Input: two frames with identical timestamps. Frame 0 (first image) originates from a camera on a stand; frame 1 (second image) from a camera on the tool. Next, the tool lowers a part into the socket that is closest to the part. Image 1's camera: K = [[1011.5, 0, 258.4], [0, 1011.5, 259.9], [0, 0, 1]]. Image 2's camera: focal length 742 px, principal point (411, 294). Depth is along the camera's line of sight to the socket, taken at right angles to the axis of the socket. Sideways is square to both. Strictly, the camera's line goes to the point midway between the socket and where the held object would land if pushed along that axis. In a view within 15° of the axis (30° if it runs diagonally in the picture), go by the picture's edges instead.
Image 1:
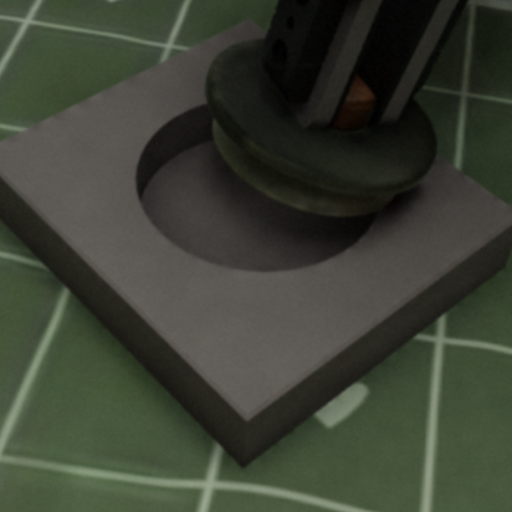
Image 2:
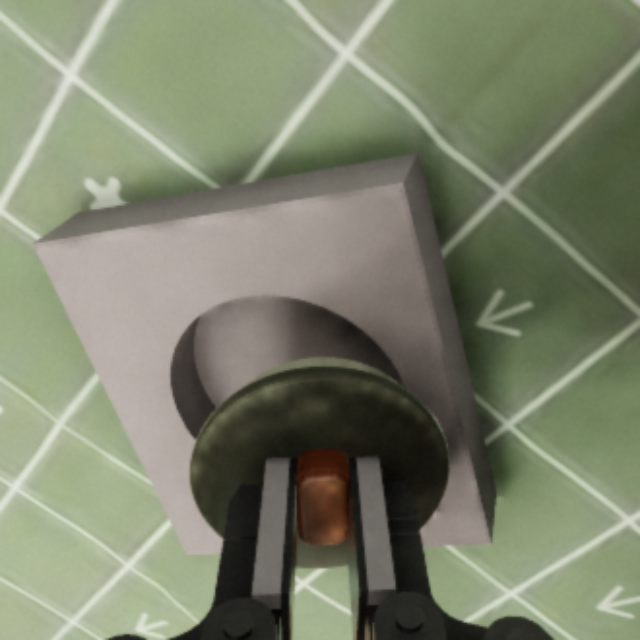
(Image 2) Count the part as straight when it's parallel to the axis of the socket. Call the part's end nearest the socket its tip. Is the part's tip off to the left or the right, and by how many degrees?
The left, 14.8°

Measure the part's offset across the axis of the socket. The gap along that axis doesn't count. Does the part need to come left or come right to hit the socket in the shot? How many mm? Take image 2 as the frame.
Left, 11.4 mm
